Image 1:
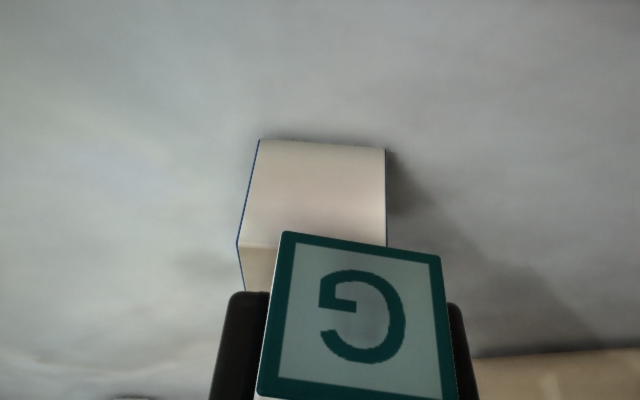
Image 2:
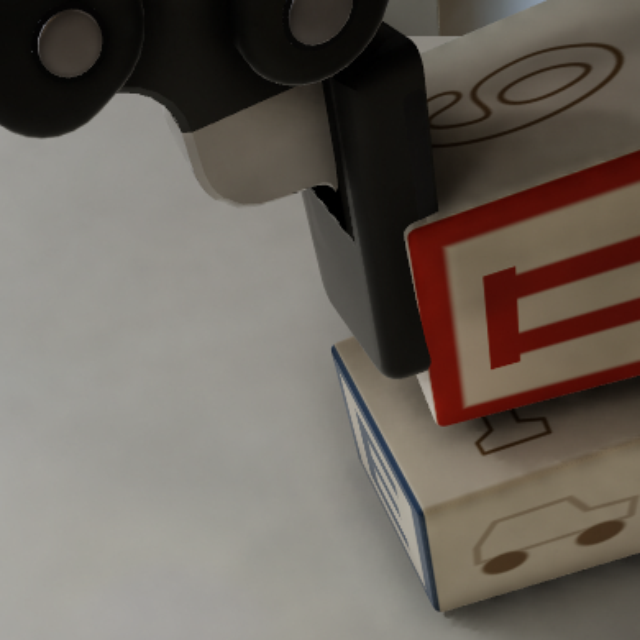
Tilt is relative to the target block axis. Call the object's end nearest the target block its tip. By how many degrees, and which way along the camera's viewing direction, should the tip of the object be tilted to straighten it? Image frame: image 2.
5° away from the camera
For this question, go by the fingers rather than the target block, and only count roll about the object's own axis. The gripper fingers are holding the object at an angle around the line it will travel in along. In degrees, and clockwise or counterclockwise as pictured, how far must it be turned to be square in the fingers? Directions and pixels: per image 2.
8 degrees, counterclockwise
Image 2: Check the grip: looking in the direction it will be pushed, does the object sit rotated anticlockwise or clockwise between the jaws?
It sits rotated clockwise between the jaws.
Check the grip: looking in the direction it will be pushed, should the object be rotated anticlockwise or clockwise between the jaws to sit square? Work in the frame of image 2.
It should be rotated anticlockwise between the jaws.
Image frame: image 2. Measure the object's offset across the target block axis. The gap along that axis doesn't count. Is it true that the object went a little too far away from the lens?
Yes
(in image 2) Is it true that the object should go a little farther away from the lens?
No
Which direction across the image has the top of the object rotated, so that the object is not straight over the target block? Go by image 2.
Left
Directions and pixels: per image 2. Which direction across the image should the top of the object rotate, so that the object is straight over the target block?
Right
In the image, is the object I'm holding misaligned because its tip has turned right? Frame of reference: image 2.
Yes
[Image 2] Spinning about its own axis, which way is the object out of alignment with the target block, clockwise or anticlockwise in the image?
It's out clockwise.
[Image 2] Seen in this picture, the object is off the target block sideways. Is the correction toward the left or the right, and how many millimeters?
Toward the left, 4 mm
